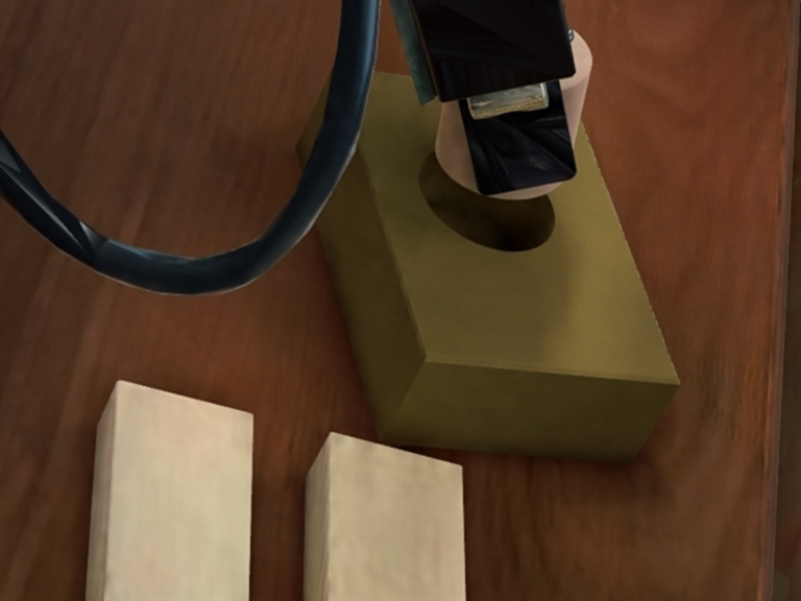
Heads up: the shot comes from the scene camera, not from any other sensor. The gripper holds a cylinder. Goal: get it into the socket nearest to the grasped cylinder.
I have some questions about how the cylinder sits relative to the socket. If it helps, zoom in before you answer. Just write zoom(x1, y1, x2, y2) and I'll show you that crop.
zoom(360, 50, 600, 290)
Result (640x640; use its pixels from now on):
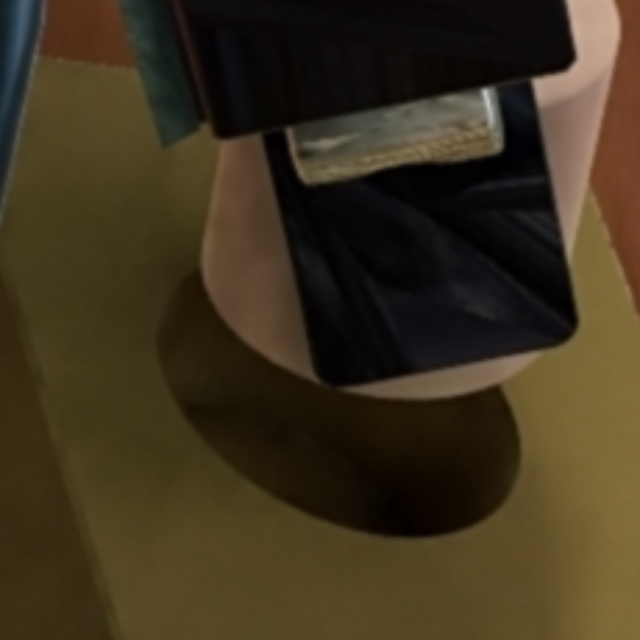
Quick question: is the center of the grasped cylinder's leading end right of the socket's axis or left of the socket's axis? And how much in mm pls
Left, 1.3 mm
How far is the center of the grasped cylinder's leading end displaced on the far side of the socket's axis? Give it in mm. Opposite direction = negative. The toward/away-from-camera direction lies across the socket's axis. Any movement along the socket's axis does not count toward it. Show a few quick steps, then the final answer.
Bottom at [378, 287], socket at [339, 394]
Gap along the axis ≈ 10.4 mm
Pushed straight in, it lands at [330, 379]
Its miss has a component of 8.6 px away from the camera
Scale that way ≈ 7.49 px/mm
Offset = 8.6 / 7.49 = 1.1 mm
Final answer: +1.1
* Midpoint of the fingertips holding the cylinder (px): [421, 212]
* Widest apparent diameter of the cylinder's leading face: 360 px
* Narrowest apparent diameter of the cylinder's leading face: 217 px
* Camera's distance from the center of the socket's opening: 67.9 cm
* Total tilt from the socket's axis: 13°
